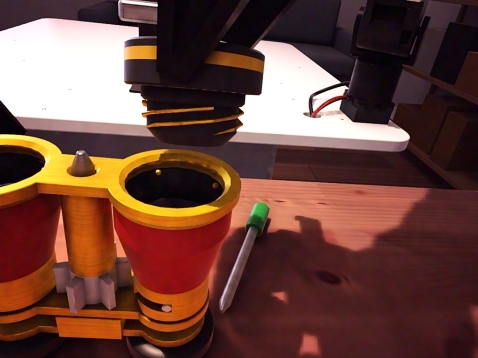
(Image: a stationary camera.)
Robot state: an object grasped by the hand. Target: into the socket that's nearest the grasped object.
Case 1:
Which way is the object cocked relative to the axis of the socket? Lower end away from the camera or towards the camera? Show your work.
If it were straight, the object would be seen about 66° from end-on
It's seen about 83° from end-on
Its top leans 83 - 66 = 17° away from the camera, so its lower end points towards the camera
=> towards
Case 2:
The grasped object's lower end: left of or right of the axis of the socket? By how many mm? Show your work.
Lower end at (191, 141), socket at (176, 177)
Gap along the axis ≈ 15.4 mm
Pushed straight in, it lands at (189, 175)
Its miss has a component of 13.5 px right
Scale that way ≈ 2.44 px/mm
Offset = 13.5 / 2.44 = 5.5 mm
=> right, 5.5 mm
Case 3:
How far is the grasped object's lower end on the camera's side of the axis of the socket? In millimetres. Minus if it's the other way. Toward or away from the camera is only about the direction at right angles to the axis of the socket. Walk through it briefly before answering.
Lower end at (191, 141), socket at (176, 177)
Gap along the axis ≈ 15.4 mm
Pushed straight in, it lands at (189, 175)
Its miss has a component of 2.6 px away from the camera
Scale that way ≈ 1.19 px/mm
Offset = 2.6 / 1.19 = 2.2 mm
=> -2.2
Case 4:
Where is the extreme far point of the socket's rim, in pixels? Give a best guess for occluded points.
(177, 153)
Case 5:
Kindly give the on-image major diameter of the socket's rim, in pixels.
108 px
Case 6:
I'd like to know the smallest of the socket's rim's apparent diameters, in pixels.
53 px
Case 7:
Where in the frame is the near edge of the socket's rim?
(173, 207)
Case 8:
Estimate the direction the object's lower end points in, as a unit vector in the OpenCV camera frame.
[-0.08, 0.97, 0.22]
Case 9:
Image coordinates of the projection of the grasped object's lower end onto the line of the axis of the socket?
(177, 143)
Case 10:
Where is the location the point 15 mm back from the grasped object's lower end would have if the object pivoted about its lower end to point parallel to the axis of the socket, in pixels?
(193, 105)
